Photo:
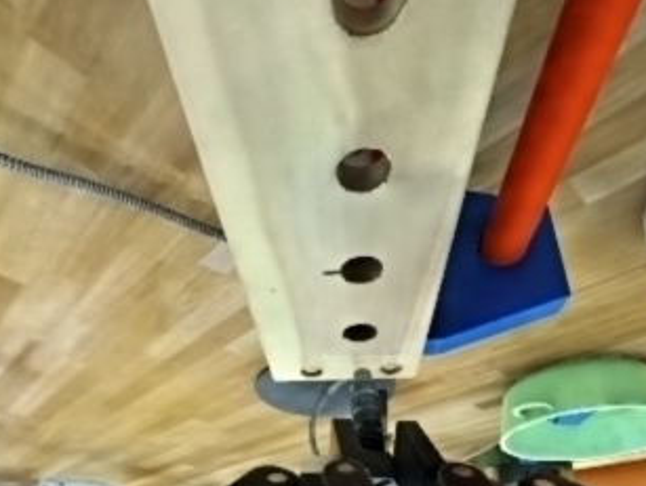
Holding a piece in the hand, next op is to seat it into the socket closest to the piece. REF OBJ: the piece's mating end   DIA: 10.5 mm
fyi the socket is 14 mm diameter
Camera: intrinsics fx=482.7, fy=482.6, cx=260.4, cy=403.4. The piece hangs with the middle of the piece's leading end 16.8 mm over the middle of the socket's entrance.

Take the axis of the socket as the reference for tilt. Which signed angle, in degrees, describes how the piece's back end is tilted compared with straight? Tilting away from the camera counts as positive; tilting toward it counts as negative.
-12°
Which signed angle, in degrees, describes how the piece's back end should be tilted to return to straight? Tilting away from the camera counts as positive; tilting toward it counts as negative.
+12°
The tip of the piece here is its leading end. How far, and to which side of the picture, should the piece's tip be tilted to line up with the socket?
3° to the right
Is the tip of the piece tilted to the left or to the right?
The tip is tilted to the left.
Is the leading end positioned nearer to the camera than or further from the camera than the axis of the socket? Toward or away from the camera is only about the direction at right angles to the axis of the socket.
further
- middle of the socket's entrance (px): (360, 333)
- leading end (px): (362, 373)
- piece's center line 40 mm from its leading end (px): (370, 459)
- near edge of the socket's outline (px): (359, 324)
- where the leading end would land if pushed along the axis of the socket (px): (360, 337)
